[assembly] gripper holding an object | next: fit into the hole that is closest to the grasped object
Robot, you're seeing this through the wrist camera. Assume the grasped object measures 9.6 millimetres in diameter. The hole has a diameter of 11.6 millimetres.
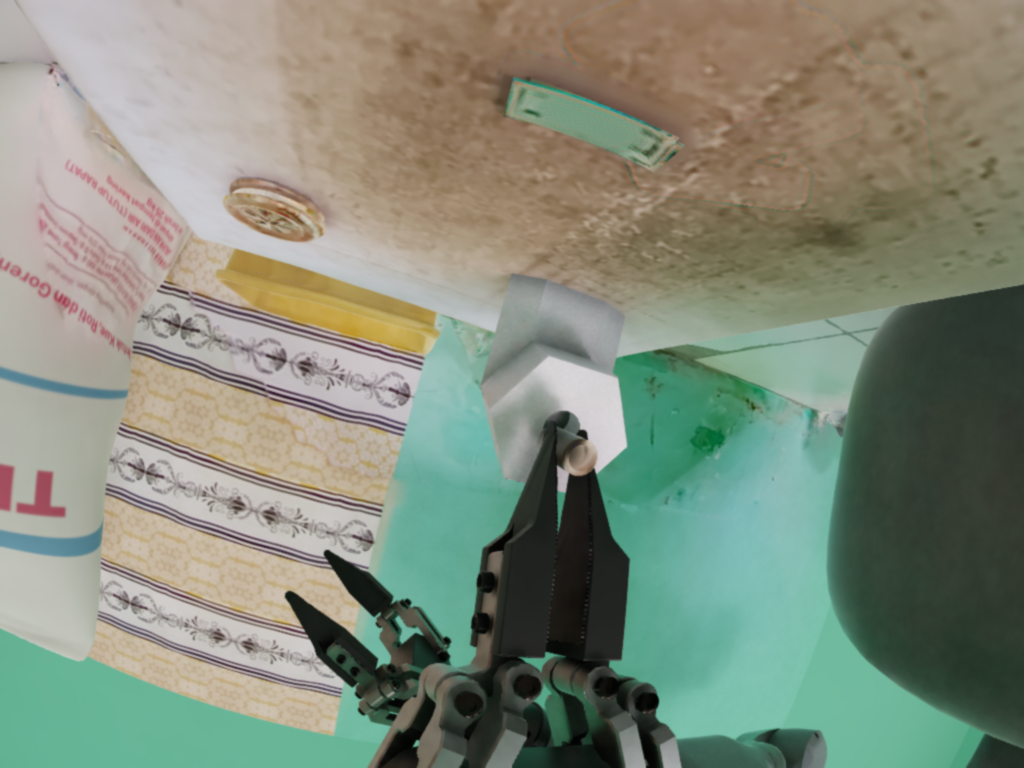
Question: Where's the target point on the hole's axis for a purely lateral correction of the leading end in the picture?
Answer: (567, 436)
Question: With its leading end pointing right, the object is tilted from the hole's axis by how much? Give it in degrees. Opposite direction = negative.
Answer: -8
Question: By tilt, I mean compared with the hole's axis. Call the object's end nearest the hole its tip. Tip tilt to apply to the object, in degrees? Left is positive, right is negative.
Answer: -8°
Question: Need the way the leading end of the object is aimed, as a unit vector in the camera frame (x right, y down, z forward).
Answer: [-0.29, -0.09, 0.95]
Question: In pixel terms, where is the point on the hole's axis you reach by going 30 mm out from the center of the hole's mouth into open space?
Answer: (591, 467)
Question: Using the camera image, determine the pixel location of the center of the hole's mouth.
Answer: (561, 428)
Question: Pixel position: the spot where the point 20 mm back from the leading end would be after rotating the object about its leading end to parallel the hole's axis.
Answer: (569, 469)
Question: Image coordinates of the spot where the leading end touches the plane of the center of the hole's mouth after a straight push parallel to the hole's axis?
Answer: (546, 434)
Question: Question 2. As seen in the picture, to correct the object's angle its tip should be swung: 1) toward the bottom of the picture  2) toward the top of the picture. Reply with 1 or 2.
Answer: 2
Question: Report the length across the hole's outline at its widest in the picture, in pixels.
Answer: 38 px
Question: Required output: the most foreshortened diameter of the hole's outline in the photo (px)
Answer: 35 px
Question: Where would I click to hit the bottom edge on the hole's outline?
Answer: (561, 446)
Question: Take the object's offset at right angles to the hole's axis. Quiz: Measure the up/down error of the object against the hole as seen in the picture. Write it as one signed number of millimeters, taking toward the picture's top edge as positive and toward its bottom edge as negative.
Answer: -1.6 mm
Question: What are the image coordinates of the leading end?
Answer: (551, 442)
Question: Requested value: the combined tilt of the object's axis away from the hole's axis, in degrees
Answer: 12°
